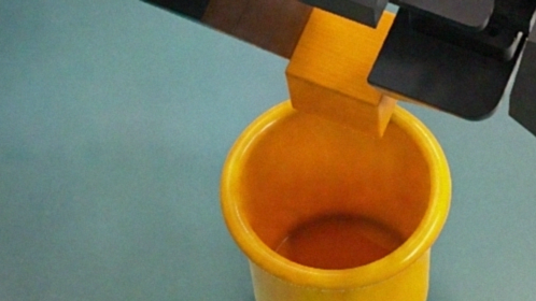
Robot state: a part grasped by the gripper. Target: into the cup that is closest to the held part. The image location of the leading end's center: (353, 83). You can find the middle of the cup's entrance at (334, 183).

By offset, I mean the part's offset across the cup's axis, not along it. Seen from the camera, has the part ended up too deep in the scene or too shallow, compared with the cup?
Too deep

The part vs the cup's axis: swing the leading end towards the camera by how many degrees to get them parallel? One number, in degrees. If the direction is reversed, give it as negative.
12

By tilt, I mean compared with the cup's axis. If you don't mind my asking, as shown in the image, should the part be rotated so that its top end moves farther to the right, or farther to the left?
Its top end should move 2° farther to the right.
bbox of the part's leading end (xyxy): [290, 25, 416, 141]
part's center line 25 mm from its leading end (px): (349, 46)
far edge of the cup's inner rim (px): (330, 102)
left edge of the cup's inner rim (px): (236, 189)
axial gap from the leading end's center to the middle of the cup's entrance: 6 mm
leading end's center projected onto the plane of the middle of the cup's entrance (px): (354, 96)
